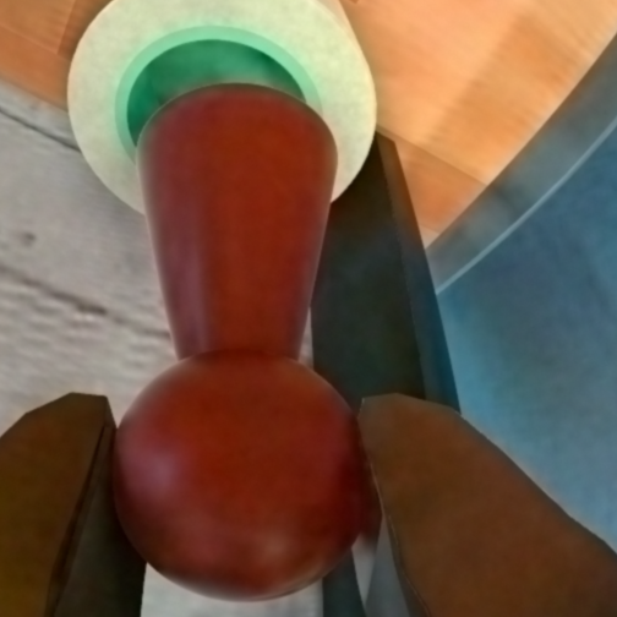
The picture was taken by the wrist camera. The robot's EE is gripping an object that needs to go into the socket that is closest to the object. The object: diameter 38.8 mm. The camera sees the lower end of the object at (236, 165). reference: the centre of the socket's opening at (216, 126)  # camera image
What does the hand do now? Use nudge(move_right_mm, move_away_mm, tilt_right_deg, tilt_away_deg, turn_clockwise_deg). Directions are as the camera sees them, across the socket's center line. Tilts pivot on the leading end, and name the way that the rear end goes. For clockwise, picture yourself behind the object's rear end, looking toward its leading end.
nudge(-5.3, 1.5, -4, -5, 0)
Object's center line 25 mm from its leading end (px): (236, 275)
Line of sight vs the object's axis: 43 degrees
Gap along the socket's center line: 15 mm
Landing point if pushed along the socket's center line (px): (241, 125)
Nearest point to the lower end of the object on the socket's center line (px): (208, 166)
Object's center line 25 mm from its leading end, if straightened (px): (225, 265)
